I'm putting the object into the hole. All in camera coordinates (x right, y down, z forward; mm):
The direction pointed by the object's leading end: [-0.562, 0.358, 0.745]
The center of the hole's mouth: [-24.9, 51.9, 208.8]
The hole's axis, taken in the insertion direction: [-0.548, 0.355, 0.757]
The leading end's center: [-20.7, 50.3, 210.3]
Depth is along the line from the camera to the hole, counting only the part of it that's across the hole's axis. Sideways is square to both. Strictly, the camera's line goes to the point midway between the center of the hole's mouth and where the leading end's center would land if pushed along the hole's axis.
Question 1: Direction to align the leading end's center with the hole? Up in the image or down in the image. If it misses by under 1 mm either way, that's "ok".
ok
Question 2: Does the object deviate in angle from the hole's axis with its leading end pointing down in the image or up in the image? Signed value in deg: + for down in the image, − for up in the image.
0
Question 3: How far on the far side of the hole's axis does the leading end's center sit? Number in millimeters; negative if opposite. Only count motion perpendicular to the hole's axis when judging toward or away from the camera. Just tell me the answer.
4.5
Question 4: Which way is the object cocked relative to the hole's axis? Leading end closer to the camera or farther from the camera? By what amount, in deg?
closer, 1 degree
